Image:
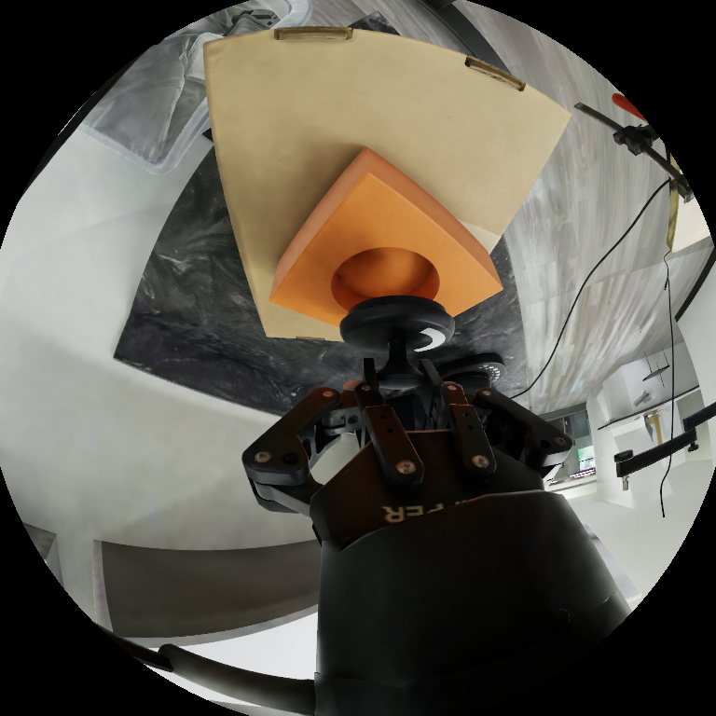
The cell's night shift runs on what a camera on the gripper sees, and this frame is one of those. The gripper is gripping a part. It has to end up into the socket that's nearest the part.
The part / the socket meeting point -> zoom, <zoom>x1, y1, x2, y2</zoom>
<zoom>290, 190, 540, 440</zoom>
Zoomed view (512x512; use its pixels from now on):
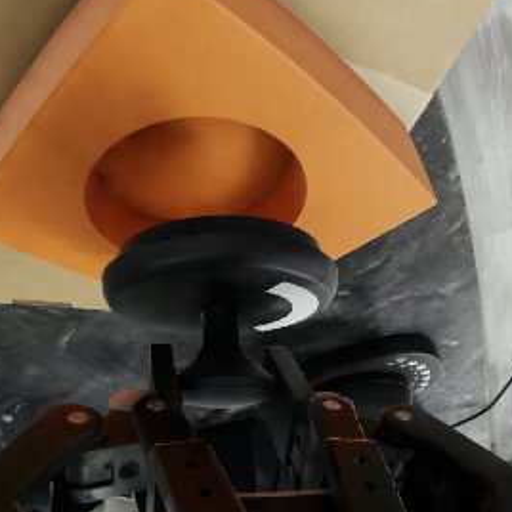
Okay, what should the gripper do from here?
Tilt the part's rear end 2° to the right and 12° toward the viewer, pivoting on its leading end. Shift the part 6 mm to the left and 5 mm toward the viewer. Then push it straight in.
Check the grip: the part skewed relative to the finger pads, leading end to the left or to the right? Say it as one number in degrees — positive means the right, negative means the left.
0
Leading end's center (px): [218, 261]
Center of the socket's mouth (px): [196, 202]
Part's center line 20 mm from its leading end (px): [220, 320]
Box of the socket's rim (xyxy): [84, 116, 306, 265]
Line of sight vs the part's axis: 68°
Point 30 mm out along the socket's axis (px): [201, 275]
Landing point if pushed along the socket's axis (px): [213, 211]
